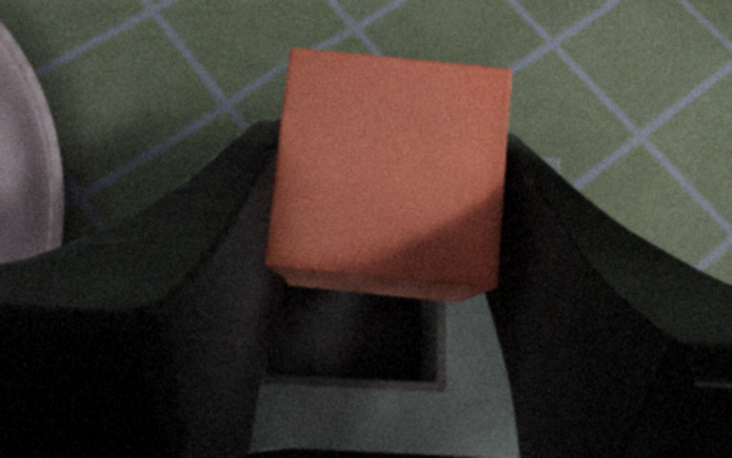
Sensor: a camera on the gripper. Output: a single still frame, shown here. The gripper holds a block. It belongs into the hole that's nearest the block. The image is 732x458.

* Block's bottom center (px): (383, 209)
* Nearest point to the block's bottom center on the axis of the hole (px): (354, 282)
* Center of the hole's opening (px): (351, 291)
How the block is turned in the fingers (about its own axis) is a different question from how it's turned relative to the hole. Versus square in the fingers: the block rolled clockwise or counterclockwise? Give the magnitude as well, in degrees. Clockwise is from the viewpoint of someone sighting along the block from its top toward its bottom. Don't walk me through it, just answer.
Clockwise, 2°
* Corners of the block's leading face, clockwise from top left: (307, 120), (474, 136), (462, 303), (287, 285)
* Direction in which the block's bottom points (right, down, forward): [-0.01, 0.17, 0.99]
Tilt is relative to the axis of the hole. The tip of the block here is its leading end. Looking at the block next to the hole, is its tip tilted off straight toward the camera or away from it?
Its tip is tilted off away from the camera.
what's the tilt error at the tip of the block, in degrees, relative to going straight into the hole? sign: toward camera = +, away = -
-10°
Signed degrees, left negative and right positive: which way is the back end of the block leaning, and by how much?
-2°
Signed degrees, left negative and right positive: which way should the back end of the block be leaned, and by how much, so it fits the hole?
+2°
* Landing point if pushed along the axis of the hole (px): (379, 222)
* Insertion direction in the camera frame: [-0.08, 0.32, 0.94]
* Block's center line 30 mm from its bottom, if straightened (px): (402, 145)
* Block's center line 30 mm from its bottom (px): (389, 171)
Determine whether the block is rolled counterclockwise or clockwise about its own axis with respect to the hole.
Clockwise
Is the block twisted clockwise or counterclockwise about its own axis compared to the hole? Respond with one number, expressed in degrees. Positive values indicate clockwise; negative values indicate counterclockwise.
3
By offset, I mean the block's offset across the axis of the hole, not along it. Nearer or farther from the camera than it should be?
farther
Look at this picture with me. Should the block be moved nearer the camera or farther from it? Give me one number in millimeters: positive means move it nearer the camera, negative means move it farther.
+16 mm
